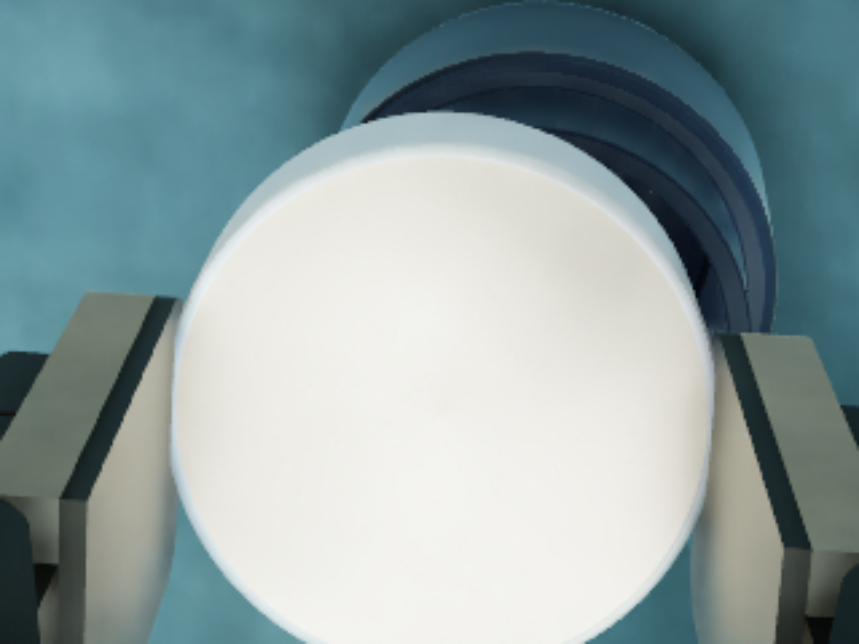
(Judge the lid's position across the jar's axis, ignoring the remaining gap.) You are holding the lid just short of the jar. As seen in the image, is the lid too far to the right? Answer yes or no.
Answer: No

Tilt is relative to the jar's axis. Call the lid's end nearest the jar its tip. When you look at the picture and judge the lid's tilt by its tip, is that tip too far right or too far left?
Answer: The tip is too far left.

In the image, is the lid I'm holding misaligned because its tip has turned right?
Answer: No

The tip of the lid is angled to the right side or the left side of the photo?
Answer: It is angled to the left side.

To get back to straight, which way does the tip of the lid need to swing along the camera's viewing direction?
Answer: Toward the camera

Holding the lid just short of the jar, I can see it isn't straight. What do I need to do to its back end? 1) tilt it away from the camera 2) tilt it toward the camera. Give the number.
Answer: 1

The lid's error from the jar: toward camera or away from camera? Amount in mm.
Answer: Toward camera, 1.0 mm.

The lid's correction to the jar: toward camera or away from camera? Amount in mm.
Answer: Away from camera, 1.0 mm.
